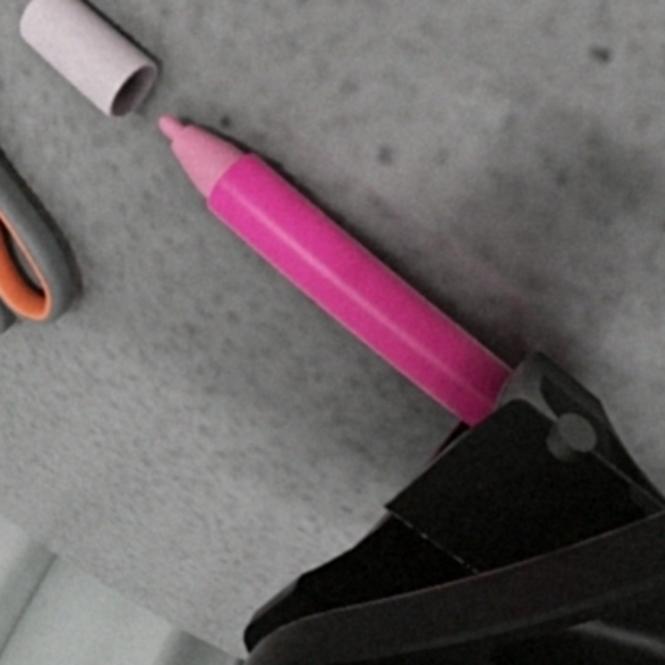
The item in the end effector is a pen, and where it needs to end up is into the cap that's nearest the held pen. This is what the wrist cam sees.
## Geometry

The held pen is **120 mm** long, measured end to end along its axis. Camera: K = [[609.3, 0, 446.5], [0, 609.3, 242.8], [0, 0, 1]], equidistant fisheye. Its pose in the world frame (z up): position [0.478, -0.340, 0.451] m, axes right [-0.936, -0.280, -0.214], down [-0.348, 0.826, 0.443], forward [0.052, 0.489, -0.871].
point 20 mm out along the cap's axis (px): (193, 142)
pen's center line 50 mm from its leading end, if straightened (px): (328, 255)
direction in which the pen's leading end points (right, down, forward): [-0.77, -0.64, -0.05]

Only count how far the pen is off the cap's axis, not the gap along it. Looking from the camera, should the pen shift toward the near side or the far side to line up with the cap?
Near side

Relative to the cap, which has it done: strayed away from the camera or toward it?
away

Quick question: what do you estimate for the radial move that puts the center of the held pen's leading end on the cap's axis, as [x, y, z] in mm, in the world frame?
[-0.5, -1.2, 1.0]
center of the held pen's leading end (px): (162, 119)
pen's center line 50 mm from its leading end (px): (323, 260)
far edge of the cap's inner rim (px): (142, 99)

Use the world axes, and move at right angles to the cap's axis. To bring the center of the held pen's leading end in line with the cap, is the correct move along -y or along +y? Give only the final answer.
-y
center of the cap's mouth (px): (133, 91)

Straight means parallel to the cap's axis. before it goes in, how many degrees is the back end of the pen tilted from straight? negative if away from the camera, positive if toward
+4°
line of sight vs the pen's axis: 65 degrees

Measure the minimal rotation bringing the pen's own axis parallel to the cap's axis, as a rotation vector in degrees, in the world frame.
[-2, -4, -1]

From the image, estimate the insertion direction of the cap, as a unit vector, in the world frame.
[0.93, -0.36, 0.00]
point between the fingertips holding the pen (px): (531, 419)

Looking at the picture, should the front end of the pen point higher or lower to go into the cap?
lower

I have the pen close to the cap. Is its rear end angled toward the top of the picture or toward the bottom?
Bottom
